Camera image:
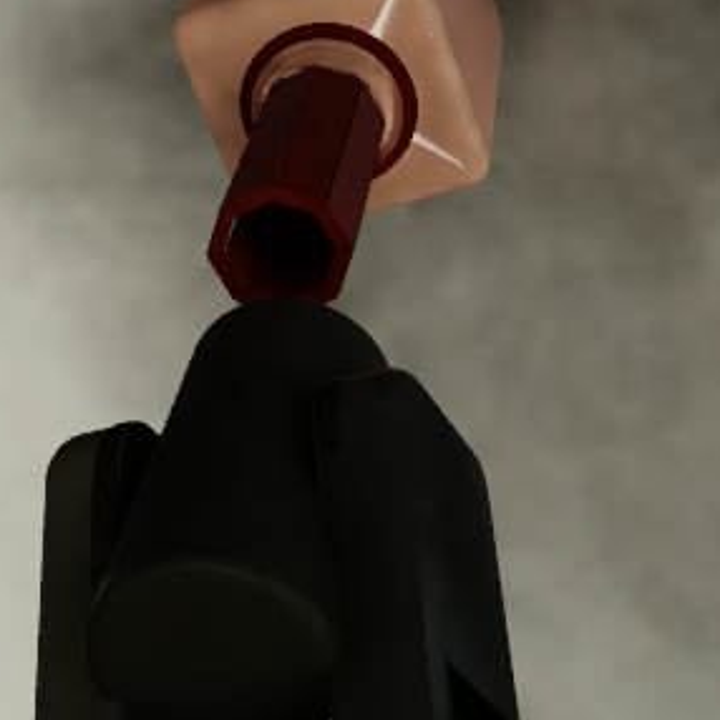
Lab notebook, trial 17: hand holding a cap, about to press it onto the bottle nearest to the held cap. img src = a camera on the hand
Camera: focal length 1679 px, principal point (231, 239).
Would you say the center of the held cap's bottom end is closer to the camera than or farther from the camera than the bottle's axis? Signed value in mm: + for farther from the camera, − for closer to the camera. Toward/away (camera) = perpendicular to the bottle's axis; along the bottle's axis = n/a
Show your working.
Leading end at (291, 387), bottle at (279, 252)
Gap along the axis ≈ 10.5 mm
Pushed straight on, it lands at (308, 323)
Its miss has a component of 59.4 px farther from the camera
Scale that way ≈ 10.08 px/mm
Offset = 59.4 / 10.08 = 5.9 mm
Answer: 5.9

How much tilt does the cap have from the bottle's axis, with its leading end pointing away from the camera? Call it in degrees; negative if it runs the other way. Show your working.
If it were straight, the cap would be seen about 33° from end-on
It's seen about 32° from end-on
Its back end leans 33 - 32 = 1° closer to the camera, so its leading end points farther from the camera
Answer: 1

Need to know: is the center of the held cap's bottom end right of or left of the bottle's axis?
Right

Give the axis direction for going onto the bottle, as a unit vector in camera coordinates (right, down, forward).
[0.18, -0.45, 0.87]

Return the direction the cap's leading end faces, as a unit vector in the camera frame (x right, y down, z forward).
[0.18, -0.44, 0.88]
